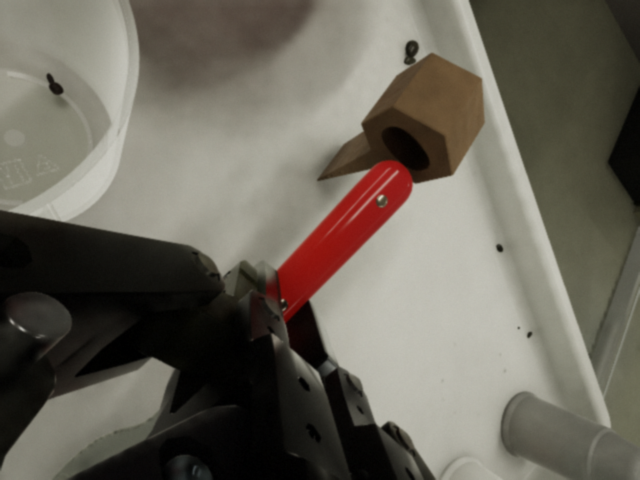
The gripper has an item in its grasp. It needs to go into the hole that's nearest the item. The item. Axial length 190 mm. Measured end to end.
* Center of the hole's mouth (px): (405, 149)
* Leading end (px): (404, 168)
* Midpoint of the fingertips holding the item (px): (268, 304)
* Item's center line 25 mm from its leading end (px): (358, 216)
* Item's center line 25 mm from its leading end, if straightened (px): (369, 221)
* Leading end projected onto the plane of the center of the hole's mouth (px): (409, 161)

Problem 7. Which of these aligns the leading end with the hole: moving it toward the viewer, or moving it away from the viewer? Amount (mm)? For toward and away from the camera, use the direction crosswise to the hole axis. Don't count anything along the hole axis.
Toward, 5.1 mm

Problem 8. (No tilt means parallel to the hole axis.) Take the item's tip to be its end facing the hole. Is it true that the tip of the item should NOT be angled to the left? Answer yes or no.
no

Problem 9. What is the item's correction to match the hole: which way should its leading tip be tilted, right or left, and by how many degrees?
Left, 10 degrees

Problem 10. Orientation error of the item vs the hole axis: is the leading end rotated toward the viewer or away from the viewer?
Toward
